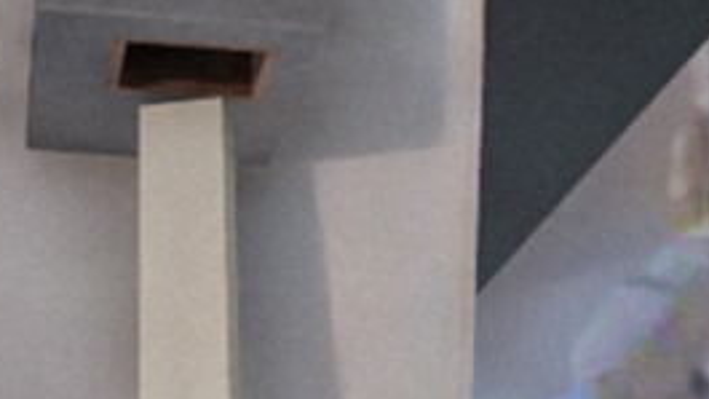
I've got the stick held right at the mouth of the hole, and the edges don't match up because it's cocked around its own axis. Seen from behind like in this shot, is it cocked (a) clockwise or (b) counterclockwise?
b

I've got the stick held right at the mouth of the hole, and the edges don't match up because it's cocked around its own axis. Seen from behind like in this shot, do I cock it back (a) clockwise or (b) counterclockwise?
a

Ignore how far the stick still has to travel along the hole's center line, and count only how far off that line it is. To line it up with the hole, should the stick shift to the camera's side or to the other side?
the camera's side

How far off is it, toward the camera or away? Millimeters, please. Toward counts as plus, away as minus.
-5.1 mm

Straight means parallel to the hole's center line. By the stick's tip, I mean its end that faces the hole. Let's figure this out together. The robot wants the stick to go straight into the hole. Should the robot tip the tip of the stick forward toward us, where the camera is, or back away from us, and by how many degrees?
Forward toward us, 14 degrees.

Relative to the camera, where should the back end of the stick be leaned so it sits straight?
Away from the camera

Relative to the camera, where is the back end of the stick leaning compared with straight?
Toward the camera

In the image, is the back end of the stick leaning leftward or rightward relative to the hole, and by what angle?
Rightward, 3°

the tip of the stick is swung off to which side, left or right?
left

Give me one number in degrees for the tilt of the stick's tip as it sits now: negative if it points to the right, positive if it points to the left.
+3°
